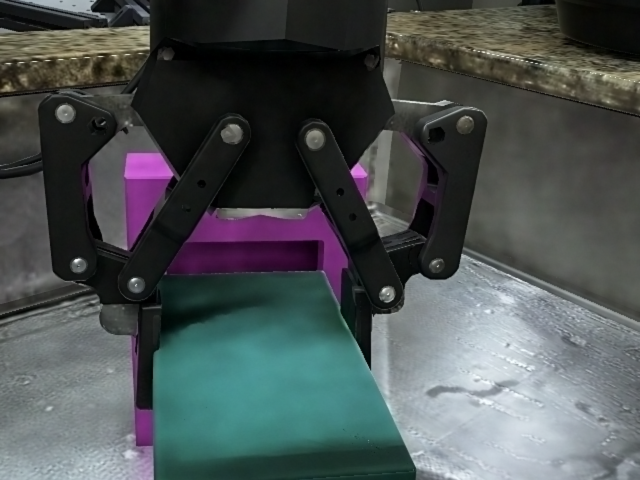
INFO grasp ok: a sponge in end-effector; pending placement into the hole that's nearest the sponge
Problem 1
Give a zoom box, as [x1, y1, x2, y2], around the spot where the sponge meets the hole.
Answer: [100, 150, 430, 480]
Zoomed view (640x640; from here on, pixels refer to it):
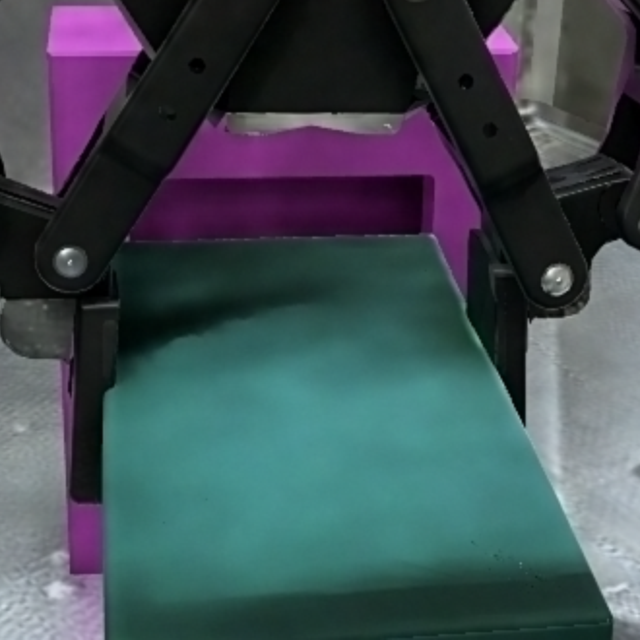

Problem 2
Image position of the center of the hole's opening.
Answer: (284,229)

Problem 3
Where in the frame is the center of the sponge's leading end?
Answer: (273,289)

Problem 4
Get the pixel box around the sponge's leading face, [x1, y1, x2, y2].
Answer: [108, 228, 434, 348]

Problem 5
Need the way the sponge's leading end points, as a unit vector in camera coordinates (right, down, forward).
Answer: [-0.19, -0.38, 0.90]

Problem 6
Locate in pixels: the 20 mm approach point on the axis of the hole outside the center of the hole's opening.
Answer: (293,269)

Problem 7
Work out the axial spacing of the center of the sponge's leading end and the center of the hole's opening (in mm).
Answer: 25.3 mm

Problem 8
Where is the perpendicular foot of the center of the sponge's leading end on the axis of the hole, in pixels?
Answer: (296,280)

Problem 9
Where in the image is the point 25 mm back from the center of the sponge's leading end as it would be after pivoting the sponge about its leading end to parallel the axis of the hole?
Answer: (285,347)

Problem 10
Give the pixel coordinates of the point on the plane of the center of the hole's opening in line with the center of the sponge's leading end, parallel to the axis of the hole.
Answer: (262,237)

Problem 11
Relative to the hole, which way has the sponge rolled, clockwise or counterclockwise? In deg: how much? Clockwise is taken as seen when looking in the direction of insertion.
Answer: 0 degrees

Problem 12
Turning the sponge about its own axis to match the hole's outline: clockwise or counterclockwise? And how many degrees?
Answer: 0 degrees

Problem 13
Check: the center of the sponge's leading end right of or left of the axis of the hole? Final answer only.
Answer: Left

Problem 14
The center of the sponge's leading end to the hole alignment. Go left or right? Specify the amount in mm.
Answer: Right, 5.2 mm

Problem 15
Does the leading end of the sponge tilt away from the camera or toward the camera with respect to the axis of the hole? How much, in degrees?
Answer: Away, 1 degree

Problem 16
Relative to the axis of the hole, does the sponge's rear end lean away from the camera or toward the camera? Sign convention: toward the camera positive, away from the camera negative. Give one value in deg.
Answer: 1

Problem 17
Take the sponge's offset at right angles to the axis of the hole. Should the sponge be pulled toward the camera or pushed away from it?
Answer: pulled

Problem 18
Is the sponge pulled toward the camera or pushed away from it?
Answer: pushed
